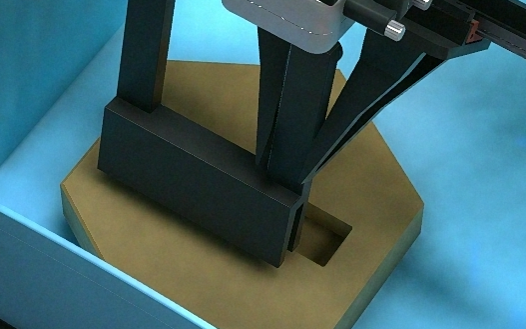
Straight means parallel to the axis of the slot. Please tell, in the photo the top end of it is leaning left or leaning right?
right
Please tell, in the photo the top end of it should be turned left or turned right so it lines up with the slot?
left
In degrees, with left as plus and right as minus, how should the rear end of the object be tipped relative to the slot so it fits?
+7°
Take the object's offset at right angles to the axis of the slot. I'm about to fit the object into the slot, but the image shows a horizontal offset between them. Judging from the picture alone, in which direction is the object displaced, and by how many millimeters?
Left, 17.6 mm.
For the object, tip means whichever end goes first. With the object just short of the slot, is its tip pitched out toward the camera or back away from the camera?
Out toward the camera
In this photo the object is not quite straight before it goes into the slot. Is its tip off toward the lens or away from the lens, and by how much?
Toward the lens, 12°
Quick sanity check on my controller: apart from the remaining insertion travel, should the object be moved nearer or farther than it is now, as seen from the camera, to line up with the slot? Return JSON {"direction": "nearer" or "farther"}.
{"direction": "farther"}
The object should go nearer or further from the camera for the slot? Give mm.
Further, 8.4 mm.
